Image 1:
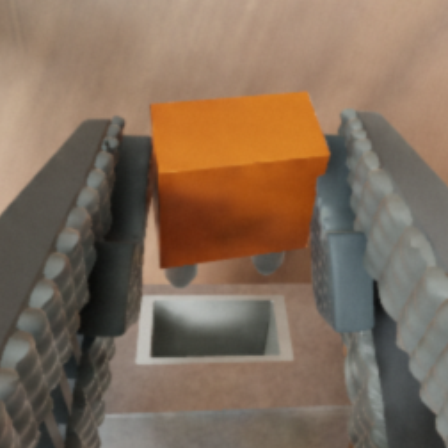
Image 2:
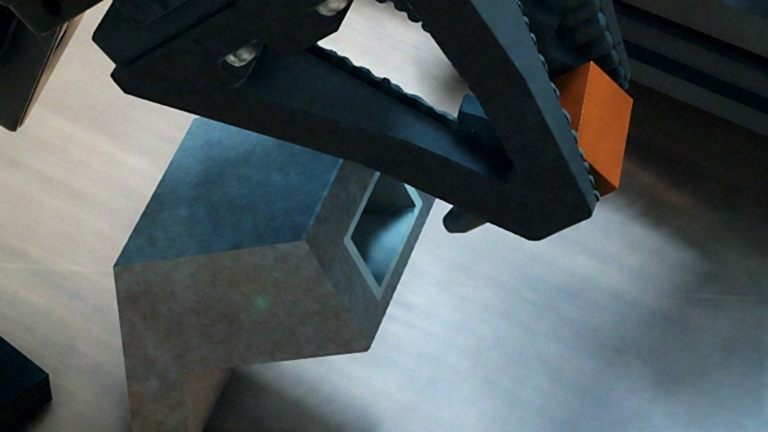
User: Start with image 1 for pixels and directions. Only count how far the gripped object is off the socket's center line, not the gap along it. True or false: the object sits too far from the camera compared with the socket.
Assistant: False
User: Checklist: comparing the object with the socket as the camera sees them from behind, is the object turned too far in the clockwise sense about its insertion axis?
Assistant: No
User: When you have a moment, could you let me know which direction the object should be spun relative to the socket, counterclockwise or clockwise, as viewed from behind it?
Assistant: Clockwise
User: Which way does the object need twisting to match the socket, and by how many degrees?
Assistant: Clockwise, 8°
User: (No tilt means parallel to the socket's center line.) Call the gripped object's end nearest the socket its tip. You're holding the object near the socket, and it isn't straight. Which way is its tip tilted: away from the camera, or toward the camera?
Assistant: away
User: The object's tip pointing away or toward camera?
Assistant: away
